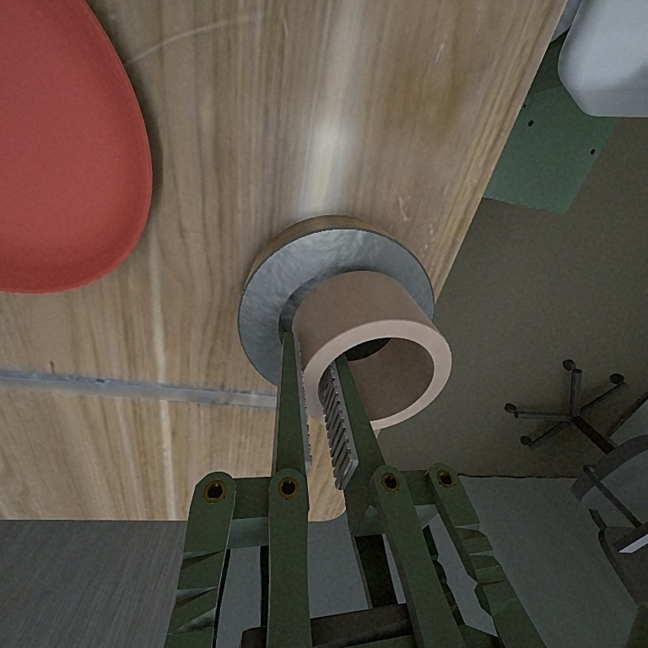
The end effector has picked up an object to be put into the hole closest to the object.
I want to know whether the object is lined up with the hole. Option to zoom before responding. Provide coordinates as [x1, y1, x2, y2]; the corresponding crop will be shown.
[170, 130, 440, 400]
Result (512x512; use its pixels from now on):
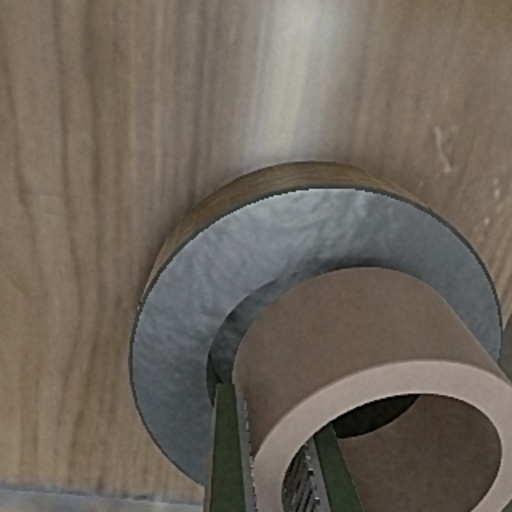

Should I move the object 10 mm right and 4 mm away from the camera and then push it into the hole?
Not yet. That move goes the wrong way. Tilt the object's back end 6° toward the camera, pivoting on its leading end. Shift the object 10 mm left and 4 mm away from the camera. Then guide it straight in.

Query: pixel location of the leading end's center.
(348, 373)

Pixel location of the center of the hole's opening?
(320, 376)

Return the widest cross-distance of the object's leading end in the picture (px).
235 px

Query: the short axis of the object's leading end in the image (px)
183 px

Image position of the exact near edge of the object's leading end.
(319, 273)

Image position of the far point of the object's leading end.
(371, 450)

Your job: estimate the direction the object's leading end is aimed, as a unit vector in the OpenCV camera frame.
[-0.15, -0.57, 0.81]

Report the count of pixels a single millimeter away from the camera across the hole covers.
2.3

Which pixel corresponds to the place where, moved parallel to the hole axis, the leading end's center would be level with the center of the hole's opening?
(343, 359)

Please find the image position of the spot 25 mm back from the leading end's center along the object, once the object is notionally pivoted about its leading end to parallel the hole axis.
(364, 415)

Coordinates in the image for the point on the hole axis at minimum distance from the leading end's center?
(324, 391)

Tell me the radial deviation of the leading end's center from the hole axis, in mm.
11 mm
